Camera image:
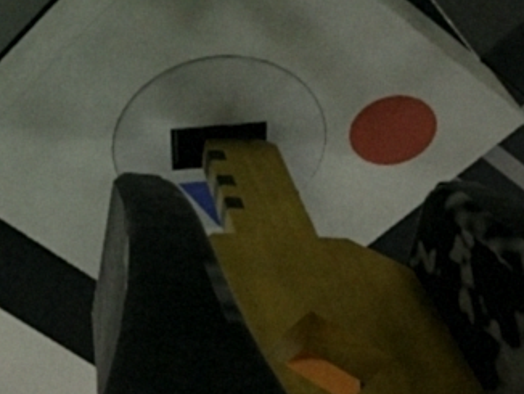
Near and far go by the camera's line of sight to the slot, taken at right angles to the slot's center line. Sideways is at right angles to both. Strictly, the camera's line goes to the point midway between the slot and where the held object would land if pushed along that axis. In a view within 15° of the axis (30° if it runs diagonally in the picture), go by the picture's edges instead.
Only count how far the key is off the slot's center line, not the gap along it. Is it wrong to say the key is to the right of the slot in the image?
No

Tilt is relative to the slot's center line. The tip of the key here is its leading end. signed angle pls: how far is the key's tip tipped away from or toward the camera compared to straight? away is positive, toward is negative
+5°

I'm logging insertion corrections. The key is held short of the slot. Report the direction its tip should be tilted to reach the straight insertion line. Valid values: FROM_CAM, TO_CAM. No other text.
TO_CAM

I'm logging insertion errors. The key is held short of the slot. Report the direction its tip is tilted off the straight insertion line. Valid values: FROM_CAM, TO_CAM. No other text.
FROM_CAM

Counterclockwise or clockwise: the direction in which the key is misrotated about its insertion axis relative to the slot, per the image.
clockwise

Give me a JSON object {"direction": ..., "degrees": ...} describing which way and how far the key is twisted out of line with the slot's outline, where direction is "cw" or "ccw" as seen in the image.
{"direction": "cw", "degrees": 8}

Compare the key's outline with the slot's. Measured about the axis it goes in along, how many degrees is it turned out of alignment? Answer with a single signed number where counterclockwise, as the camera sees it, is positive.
-8 degrees

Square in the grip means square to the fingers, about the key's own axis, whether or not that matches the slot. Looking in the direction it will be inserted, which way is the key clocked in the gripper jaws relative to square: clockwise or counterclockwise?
Counterclockwise

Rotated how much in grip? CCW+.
+3°
